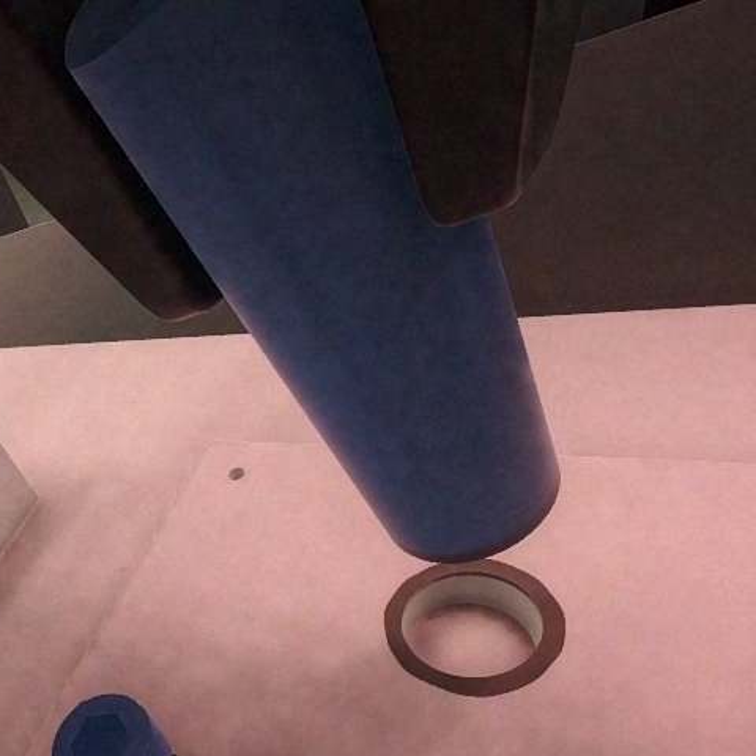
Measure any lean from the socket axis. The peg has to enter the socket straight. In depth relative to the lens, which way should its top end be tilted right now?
Away from the lens
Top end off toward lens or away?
toward
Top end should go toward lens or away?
away
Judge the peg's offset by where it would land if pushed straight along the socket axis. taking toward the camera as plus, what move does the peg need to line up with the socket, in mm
-3 mm
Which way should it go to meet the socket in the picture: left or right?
Right
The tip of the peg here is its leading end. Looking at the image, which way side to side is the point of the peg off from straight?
Right
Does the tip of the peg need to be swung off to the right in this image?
No.
